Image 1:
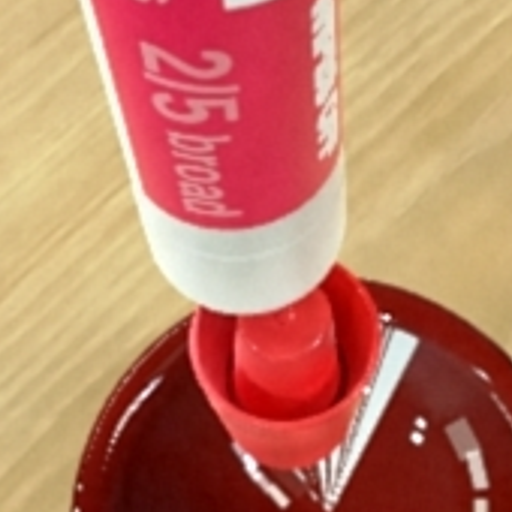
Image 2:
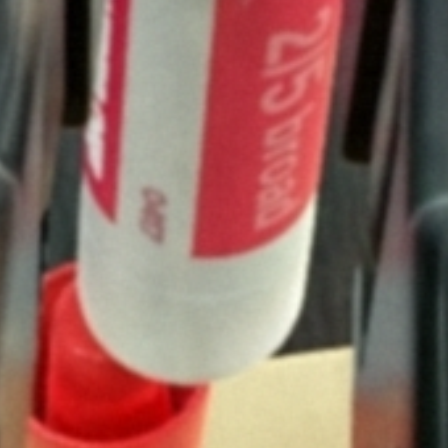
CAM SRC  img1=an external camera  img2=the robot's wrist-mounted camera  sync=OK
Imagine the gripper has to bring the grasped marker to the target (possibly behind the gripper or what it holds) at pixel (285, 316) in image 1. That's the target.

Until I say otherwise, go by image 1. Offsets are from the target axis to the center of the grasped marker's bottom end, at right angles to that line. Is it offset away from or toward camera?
Away
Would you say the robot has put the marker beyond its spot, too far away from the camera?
Yes
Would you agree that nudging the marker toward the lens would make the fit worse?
No
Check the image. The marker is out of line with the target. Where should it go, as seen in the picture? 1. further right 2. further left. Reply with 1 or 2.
1
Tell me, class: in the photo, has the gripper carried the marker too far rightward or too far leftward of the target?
It has carried it too far leftward.
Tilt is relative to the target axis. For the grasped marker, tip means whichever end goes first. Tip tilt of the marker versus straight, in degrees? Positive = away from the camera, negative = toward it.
-3°
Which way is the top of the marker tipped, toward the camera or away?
away
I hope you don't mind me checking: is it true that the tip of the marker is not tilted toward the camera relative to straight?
No
